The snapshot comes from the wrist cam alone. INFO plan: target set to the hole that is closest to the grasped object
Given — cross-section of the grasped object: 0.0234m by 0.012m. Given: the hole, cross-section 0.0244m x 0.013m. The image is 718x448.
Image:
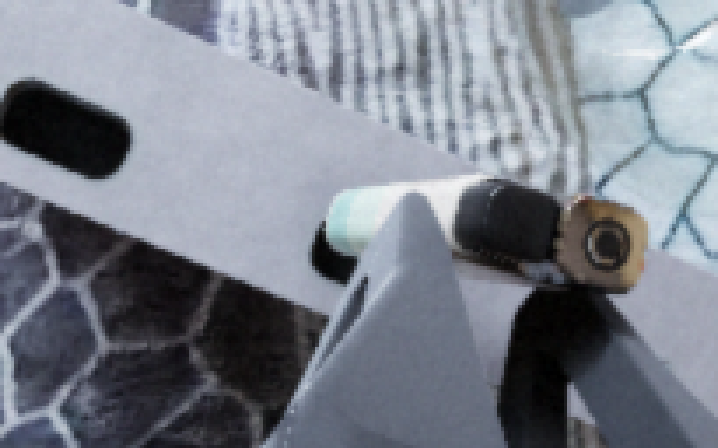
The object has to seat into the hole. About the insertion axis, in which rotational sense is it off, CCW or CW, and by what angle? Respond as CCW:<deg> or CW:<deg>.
CCW:7
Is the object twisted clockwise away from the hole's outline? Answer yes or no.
No
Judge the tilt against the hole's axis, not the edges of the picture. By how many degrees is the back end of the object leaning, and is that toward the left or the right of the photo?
4°, toward the right.
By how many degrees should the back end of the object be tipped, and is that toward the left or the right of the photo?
4°, toward the left.
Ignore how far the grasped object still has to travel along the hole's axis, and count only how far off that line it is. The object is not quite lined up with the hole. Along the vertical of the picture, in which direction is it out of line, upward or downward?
Upward
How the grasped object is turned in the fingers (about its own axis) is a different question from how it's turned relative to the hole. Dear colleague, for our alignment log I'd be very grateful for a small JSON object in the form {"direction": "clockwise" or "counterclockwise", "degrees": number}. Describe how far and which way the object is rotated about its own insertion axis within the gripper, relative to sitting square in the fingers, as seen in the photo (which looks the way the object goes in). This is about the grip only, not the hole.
{"direction": "counterclockwise", "degrees": 7}
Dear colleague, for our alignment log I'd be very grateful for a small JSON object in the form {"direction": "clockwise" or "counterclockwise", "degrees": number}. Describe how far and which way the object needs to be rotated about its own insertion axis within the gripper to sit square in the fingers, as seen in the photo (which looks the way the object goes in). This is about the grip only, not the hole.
{"direction": "clockwise", "degrees": 7}
